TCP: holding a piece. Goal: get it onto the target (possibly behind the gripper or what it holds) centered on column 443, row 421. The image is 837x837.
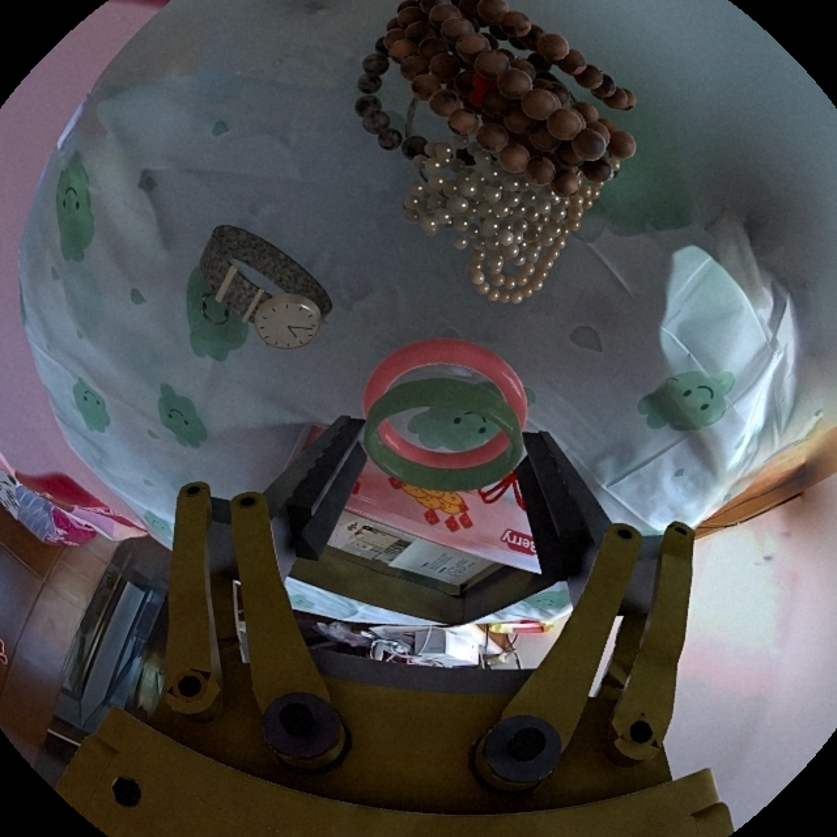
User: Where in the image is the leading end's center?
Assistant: [444, 431]
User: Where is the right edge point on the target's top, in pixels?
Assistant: [523, 429]
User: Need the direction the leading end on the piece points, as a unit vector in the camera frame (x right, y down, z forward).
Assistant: [0.13, -0.77, 0.63]
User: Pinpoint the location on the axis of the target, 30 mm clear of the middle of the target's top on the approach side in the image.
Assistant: [439, 466]
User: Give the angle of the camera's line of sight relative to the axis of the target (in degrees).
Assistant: 41
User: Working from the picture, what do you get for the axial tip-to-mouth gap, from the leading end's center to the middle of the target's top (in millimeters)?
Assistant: 18
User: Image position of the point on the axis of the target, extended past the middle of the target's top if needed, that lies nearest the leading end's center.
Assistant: [441, 447]
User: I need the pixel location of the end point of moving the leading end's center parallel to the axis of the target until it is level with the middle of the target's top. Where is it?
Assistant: [446, 405]
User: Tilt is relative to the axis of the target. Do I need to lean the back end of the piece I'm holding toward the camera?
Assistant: Yes.
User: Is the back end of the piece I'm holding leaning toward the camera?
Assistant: No.
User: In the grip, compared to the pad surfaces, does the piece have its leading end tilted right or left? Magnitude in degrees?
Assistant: 1 degree right
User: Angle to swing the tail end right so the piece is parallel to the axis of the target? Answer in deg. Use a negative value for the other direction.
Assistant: 1
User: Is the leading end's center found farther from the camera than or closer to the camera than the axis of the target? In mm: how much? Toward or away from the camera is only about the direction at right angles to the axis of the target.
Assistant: 11 mm closer
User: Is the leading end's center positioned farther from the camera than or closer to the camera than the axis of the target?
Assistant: closer
